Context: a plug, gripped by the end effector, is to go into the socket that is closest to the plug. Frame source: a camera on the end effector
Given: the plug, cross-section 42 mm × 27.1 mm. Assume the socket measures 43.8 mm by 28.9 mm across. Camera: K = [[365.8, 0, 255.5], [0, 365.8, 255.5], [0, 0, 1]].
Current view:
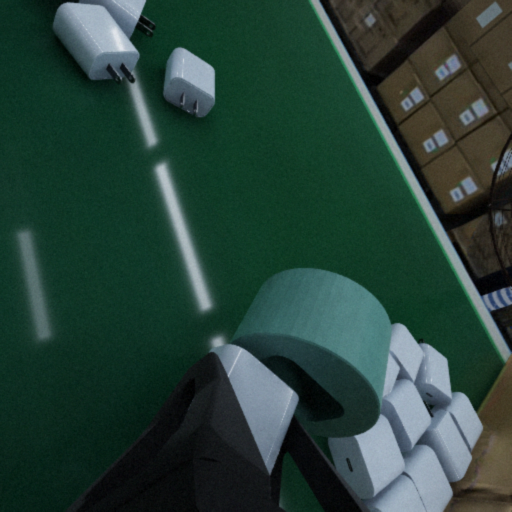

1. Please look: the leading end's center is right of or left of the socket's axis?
Left

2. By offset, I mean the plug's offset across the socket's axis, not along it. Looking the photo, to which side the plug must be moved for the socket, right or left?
Right

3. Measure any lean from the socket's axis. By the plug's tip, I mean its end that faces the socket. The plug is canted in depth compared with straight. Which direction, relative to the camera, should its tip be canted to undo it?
Away from the camera

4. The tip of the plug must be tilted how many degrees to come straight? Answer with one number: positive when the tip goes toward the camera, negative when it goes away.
-8°

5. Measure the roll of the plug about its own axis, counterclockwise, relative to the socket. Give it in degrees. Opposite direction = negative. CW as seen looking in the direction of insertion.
-3

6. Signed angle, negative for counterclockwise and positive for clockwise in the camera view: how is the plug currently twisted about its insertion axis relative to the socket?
3°

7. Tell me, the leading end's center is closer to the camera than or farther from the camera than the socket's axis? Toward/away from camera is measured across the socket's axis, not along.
Closer

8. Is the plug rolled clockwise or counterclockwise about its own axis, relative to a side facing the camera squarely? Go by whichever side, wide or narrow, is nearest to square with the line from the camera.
Clockwise
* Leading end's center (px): [254, 373]
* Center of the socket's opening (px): [295, 390]
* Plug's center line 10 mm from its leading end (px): [244, 394]
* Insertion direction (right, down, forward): [0.37, -0.59, 0.72]
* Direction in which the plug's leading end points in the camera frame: [0.42, -0.67, 0.61]
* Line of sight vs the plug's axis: 68 deg
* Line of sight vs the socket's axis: 60 deg
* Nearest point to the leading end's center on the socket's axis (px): [292, 398]
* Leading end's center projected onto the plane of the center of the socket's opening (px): [257, 366]
